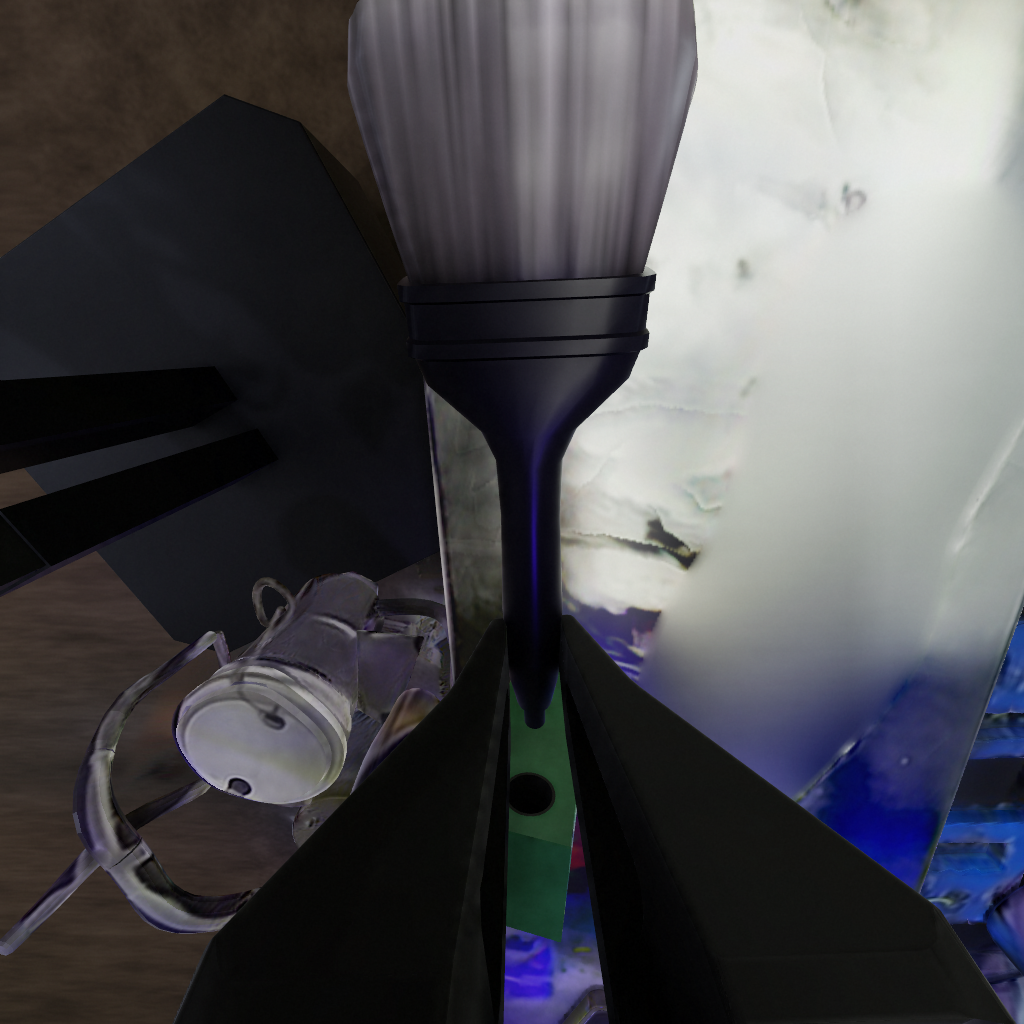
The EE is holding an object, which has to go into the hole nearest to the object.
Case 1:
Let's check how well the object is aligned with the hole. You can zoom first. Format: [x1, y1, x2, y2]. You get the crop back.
[330, 530, 640, 840]
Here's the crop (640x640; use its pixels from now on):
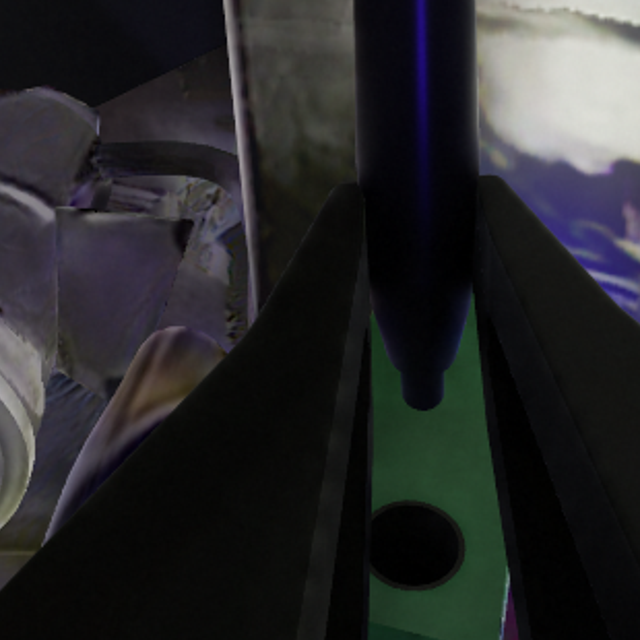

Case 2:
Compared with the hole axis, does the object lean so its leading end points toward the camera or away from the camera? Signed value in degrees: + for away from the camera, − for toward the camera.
16

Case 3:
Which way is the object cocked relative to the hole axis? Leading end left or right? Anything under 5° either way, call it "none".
none

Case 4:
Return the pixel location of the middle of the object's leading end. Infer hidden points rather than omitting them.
(422, 390)

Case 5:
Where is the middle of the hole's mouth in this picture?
(411, 543)

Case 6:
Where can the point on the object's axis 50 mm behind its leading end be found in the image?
(416, 110)

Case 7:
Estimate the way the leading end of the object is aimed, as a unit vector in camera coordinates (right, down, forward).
[0.04, 0.82, 0.58]

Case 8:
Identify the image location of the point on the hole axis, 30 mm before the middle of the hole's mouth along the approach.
(422, 370)

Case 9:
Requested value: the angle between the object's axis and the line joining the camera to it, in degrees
31°

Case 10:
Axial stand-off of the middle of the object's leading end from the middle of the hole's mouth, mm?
27.0 mm

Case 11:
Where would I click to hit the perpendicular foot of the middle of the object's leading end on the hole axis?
(421, 389)

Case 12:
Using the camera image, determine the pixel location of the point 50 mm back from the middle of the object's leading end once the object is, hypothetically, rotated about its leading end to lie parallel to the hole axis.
(444, 37)

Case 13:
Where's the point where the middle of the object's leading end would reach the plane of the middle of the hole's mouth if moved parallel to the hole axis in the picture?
(413, 545)

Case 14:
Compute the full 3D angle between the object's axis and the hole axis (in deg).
16°
